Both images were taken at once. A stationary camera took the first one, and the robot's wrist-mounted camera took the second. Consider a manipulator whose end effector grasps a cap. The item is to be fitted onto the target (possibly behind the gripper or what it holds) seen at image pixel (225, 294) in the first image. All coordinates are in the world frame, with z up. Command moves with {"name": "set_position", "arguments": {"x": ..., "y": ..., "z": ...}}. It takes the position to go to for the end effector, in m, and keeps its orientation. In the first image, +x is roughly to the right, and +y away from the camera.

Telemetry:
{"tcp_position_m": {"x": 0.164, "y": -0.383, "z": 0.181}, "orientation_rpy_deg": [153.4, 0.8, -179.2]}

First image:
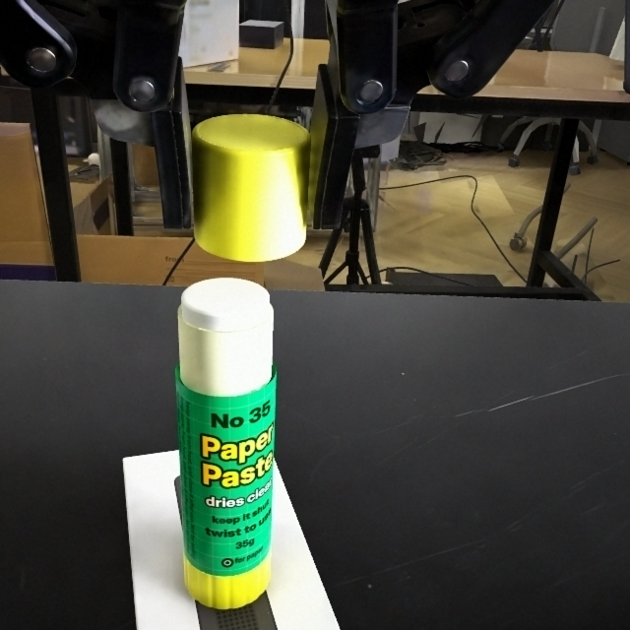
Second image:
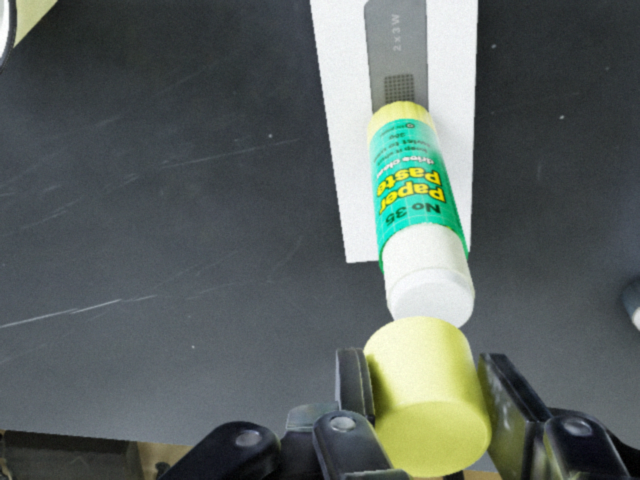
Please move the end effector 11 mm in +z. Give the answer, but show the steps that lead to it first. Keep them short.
Now at {"x": 0.164, "y": -0.383, "z": 0.181}
Move by {"x": 0.000, "y": 0.000, "z": 0.011}
x: 0.164 + 0.000 = 0.164
y: -0.383 + 0.000 = -0.383
z: 0.181 + 0.011 = 0.192
Final answer: {"name": "set_position", "arguments": {"x": 0.164, "y": -0.383, "z": 0.192}}

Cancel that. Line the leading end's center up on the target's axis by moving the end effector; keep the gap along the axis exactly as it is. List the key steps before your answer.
Now at {"x": 0.164, "y": -0.383, "z": 0.181}
Move by {"x": -0.007, "y": -0.002, "z": 0.000}
x: 0.164 - 0.007 = 0.157
y: -0.383 - 0.002 = -0.385
z: 0.181 + 0.000 = 0.181
Final answer: {"name": "set_position", "arguments": {"x": 0.157, "y": -0.385, "z": 0.181}}
